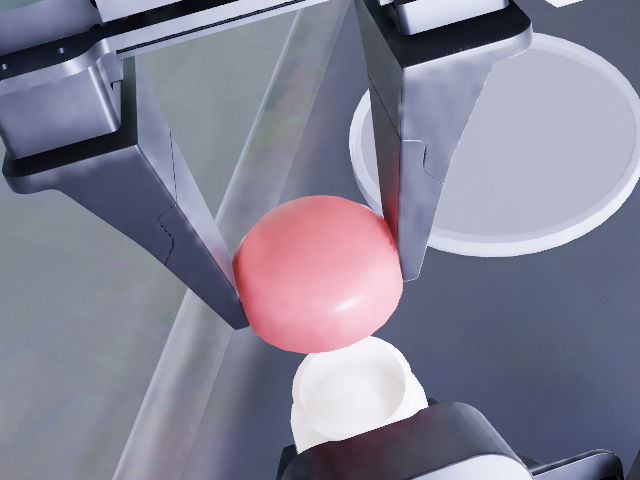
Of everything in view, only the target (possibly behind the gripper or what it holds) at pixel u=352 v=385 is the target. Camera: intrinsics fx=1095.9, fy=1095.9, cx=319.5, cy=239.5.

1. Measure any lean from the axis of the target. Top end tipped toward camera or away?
away
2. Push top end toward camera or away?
toward
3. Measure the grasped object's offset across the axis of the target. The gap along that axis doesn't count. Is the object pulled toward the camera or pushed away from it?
pushed
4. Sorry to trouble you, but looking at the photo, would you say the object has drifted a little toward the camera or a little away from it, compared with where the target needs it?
away
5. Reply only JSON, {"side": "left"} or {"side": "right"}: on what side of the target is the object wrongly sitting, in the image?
{"side": "left"}
